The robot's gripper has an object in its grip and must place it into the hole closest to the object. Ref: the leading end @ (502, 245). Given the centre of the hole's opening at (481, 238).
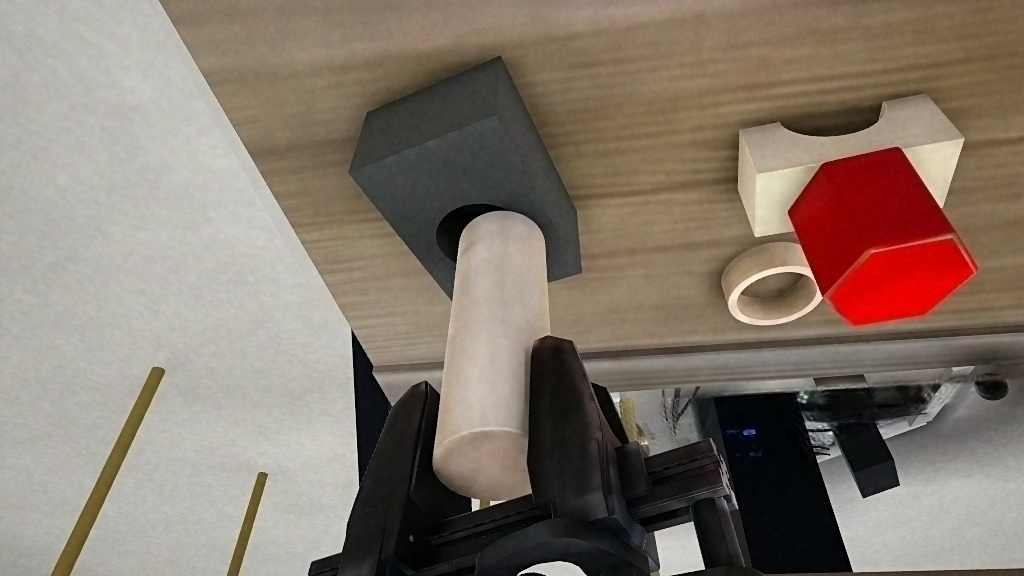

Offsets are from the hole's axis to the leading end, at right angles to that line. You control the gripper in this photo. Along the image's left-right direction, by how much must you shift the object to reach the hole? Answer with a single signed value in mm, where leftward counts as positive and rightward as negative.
+7.2 mm
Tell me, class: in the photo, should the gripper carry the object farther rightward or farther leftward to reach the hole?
It should carry it farther leftward.
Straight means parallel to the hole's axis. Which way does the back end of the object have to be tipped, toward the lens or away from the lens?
Away from the lens
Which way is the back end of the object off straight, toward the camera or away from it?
Toward the camera, by 8°.
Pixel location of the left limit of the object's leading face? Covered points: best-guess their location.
(459, 242)
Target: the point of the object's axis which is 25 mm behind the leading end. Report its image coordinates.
(500, 292)
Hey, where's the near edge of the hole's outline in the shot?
(482, 203)
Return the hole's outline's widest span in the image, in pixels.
91
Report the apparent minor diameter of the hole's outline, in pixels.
65
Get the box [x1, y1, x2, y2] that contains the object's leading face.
[459, 209, 545, 278]
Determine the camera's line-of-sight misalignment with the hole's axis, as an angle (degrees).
44
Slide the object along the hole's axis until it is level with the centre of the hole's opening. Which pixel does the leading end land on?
(502, 239)
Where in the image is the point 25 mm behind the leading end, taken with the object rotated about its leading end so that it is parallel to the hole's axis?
(500, 300)
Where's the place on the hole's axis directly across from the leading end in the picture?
(481, 244)
